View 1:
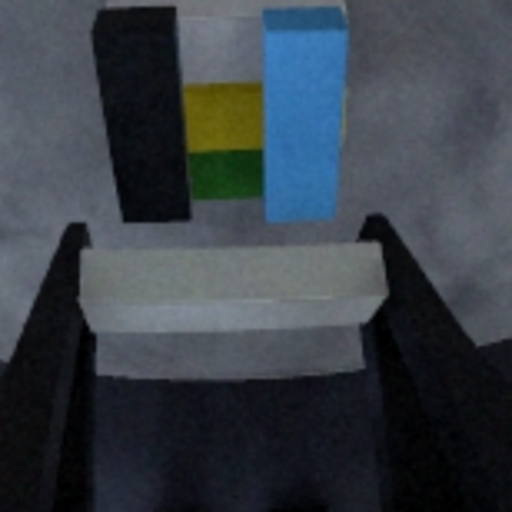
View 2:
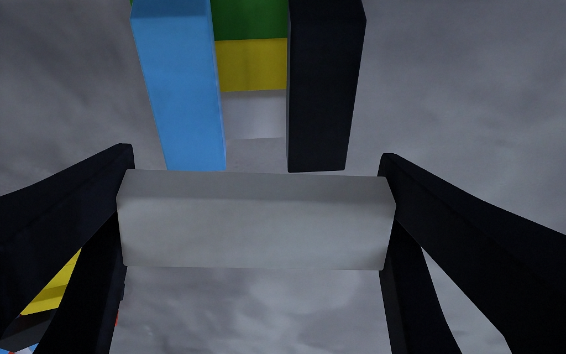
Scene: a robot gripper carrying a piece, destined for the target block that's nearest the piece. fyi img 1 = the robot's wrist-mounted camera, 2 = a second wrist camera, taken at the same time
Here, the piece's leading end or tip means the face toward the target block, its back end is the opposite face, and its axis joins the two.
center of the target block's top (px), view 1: (224, 123)
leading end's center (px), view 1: (230, 264)
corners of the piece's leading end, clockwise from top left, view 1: (80, 246), (380, 239), (360, 274), (92, 281)
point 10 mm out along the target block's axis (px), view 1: (225, 151)
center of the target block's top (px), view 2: (252, 67)
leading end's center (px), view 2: (256, 205)
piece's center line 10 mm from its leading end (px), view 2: (257, 236)
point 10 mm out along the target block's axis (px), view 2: (253, 94)
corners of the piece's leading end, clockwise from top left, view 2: (125, 167), (386, 175), (374, 239), (132, 234)
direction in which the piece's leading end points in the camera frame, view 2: [-0.05, -0.53, 0.85]
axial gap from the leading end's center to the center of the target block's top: 42.3 mm
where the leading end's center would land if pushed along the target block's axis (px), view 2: (251, 68)
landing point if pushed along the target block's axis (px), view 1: (225, 122)
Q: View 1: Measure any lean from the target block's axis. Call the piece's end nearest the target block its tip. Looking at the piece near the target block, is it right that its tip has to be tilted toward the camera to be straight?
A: No
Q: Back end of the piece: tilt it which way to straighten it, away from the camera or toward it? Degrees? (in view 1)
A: Toward the camera, 20°
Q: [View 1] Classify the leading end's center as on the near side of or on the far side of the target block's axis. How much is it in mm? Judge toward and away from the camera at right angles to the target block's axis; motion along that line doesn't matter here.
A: 0.3 mm to the near side
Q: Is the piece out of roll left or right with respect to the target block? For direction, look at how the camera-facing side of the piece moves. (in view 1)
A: right
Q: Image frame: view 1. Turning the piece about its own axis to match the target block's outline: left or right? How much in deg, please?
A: 4° left
